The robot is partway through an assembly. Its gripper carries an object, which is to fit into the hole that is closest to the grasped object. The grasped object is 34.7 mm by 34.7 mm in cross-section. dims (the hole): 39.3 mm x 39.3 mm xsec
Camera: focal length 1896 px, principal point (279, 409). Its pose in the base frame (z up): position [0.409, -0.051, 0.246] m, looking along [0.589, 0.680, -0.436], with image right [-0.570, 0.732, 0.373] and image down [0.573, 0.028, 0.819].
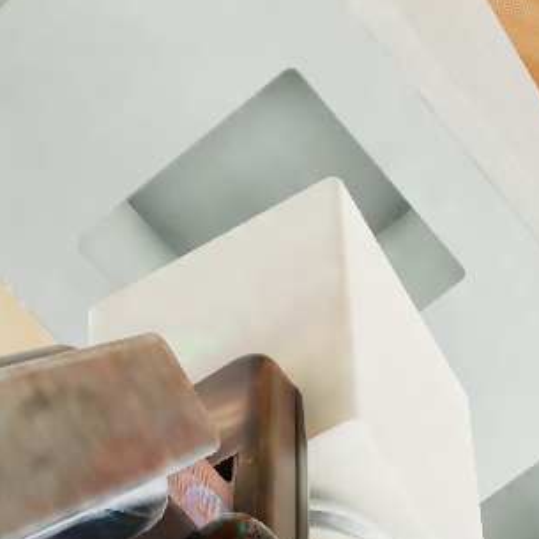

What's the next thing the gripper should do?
Roll the object 9.8 degrees counterclockwise, as seen from its back end. Then push it straight in.
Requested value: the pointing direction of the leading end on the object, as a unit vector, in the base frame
[0.29, 0.58, -0.76]
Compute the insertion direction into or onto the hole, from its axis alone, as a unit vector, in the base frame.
[0.30, 0.58, -0.76]
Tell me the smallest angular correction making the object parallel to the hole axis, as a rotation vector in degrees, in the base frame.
[0, -1, 0]
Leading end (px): (280, 353)
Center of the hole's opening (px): (271, 259)
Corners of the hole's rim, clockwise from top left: (71, 243), (291, 63), (469, 274), (253, 437)
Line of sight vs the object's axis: 24.5 degrees
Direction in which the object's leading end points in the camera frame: [-0.03, -0.44, 0.90]
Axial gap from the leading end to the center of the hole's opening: 0.0333 m
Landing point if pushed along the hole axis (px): (272, 256)
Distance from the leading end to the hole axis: 0.0003 m
